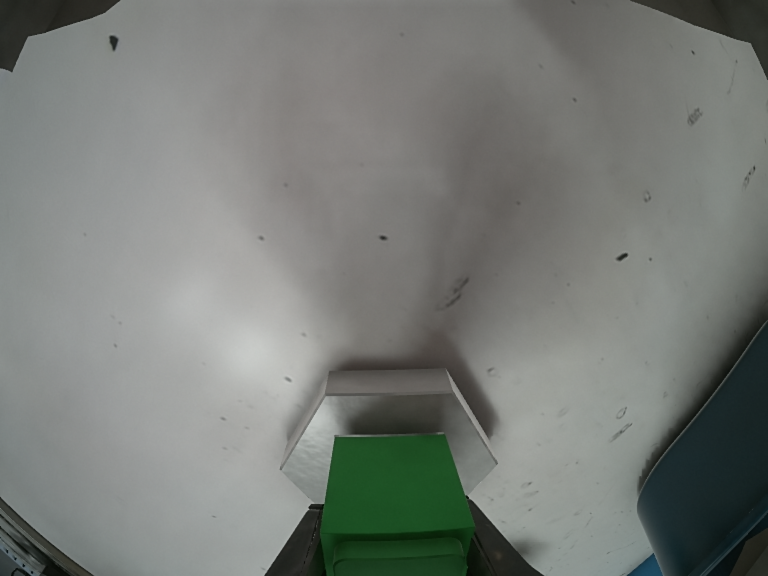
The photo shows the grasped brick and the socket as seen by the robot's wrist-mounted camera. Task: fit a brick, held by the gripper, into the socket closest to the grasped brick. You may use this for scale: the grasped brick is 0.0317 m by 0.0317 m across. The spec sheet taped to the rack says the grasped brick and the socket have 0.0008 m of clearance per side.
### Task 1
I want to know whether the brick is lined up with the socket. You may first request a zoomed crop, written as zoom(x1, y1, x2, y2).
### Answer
zoom(220, 266, 530, 576)
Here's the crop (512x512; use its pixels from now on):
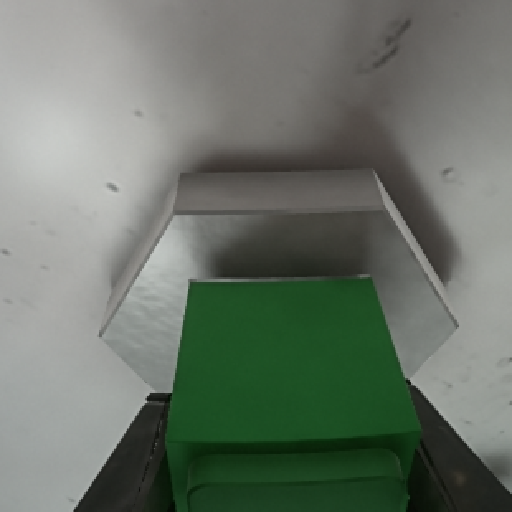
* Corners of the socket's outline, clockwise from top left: (188, 278), (370, 274), (358, 389), (201, 394)
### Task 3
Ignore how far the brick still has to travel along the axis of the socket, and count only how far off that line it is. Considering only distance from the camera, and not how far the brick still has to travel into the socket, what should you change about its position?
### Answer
Move it farther from the camera
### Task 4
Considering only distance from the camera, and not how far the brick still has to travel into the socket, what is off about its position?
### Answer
It is too close to the camera
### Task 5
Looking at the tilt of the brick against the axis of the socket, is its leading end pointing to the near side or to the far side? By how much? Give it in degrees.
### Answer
7° to the far side
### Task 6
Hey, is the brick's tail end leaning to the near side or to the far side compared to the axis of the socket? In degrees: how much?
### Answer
7° to the near side
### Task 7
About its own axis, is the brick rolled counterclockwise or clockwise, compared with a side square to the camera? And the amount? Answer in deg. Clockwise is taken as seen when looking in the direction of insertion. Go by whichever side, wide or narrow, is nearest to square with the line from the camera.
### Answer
3° clockwise
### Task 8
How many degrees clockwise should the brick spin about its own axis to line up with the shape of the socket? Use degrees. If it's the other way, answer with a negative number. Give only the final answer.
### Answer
0
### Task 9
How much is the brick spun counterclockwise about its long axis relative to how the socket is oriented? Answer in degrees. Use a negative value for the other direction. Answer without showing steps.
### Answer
0
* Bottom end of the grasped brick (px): (281, 351)
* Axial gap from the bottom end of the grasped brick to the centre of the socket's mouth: 7.4 mm
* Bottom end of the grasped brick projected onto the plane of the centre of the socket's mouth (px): (280, 324)
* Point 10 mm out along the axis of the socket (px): (281, 377)
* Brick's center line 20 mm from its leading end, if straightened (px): (285, 436)
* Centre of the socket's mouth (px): (280, 341)
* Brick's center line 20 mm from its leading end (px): (286, 426)
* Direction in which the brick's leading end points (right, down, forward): [-0.03, -0.18, 0.98]
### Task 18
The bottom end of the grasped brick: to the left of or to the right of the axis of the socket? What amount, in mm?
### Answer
0.2 mm right
